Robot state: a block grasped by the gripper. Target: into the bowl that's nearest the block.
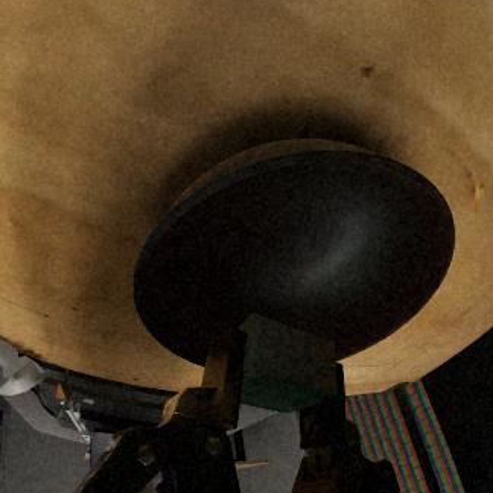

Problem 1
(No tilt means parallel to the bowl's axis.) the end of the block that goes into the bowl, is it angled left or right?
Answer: right
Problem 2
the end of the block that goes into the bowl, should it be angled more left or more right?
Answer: left
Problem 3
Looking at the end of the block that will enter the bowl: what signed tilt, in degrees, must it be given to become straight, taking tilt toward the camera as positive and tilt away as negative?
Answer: 2°
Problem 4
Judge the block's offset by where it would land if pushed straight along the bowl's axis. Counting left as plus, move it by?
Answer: -19.0 mm
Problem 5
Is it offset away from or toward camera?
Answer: Toward
